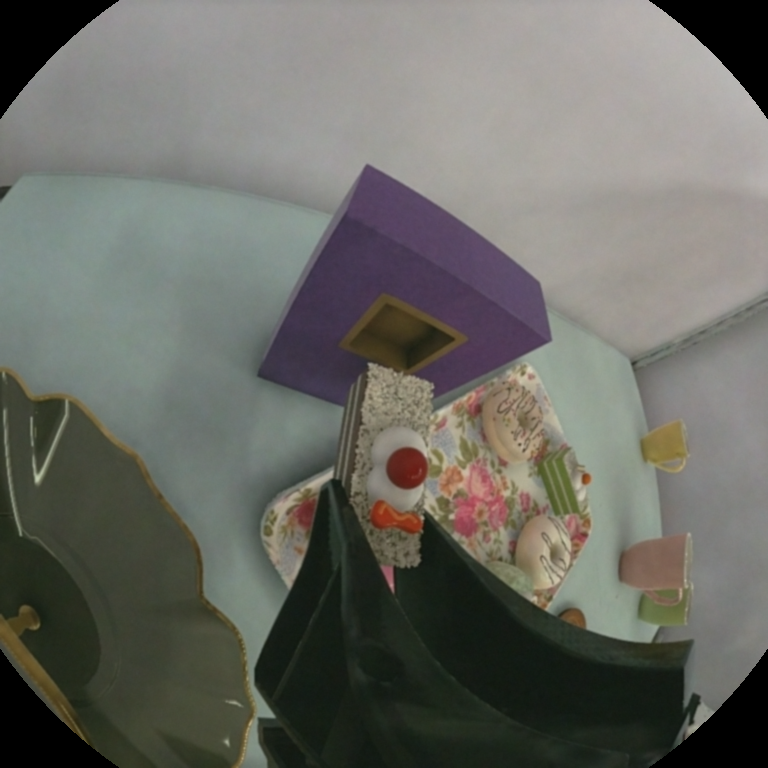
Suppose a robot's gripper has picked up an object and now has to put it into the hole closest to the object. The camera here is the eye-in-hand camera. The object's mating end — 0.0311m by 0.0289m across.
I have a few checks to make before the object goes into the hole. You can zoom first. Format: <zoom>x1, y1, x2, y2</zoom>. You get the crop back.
<zoom>160, 160, 540, 540</zoom>
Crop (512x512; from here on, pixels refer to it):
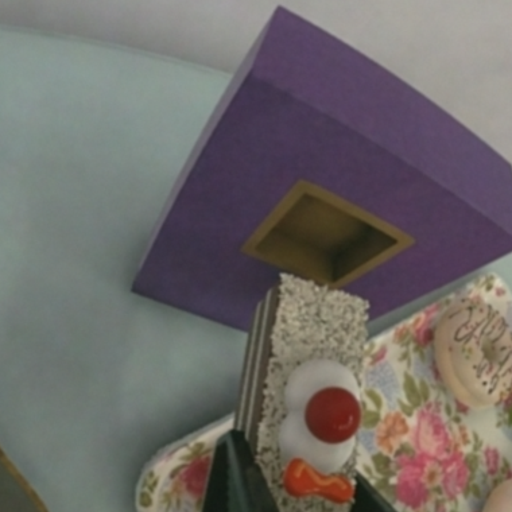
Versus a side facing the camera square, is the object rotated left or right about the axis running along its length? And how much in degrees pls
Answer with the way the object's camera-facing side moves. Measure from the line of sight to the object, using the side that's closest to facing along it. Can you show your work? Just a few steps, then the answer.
Across its leading end, its midline runs from x=263, y=291 to x=346, y=315
Square to the camera, that would run from x=261, y=299 to x=351, y=308
So it's rolled about 21° right
=> Right, 21°
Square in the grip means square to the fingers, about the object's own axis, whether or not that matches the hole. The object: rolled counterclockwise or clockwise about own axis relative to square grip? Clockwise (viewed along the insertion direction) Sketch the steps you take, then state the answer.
Across its leading end, its midline runs from x=263, y=291 to x=346, y=315
Square in the fingers, that would run from x=266, y=289 to x=343, y=317
So it's rolled about 7° counterclockwise
=> Counterclockwise
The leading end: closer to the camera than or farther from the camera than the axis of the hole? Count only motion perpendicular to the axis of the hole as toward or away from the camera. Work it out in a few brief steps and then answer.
Leading end at x=306, y=304, hole at x=322, y=244
Gap along the axis ≈ 14.0 mm
Pushed straight in, it lands at x=311, y=266
Its miss has a component of 23.7 px farther from the camera
Scale that way ≈ 1.71 px/mm
Offset = 23.7 / 1.71 = 13.9 mm
=> Farther
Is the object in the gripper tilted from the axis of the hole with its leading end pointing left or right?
Left
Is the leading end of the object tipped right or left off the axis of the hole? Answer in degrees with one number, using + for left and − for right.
2
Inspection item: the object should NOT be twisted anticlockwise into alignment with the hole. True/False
True
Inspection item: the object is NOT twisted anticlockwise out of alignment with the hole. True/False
False
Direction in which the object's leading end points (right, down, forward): [0.10, -0.88, 0.46]
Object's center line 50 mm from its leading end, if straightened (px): x=283, y=463
